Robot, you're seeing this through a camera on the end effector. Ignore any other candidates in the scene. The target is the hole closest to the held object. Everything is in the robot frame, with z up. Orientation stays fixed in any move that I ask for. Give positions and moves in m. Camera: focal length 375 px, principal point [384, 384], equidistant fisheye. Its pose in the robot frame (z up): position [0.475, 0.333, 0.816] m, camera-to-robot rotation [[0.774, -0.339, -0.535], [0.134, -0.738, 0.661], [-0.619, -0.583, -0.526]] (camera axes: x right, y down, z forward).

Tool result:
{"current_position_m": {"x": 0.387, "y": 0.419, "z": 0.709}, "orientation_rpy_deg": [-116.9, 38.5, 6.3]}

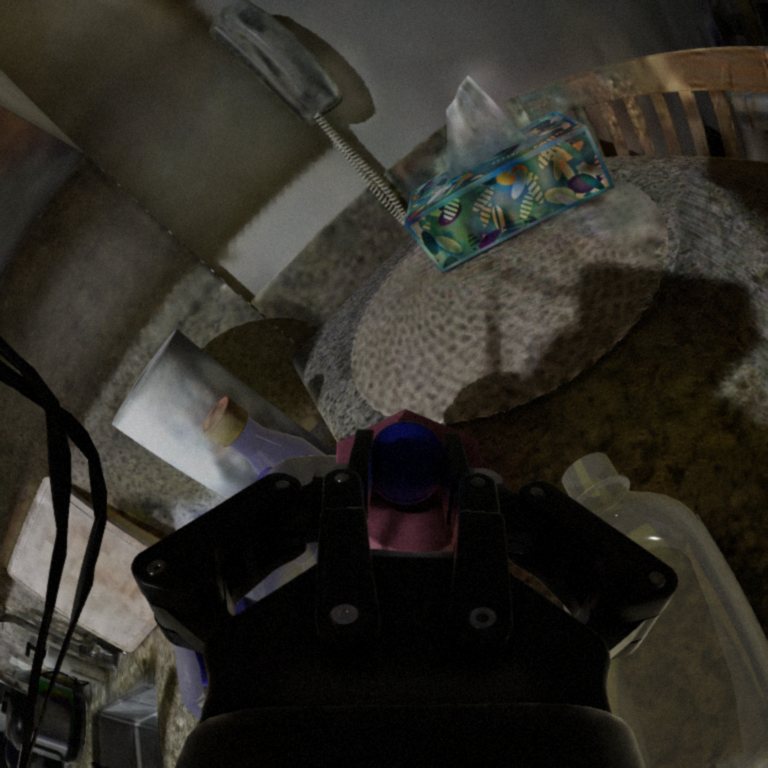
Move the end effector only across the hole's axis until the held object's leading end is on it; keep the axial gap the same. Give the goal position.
{"x": 0.390, "y": 0.419, "z": 0.707}
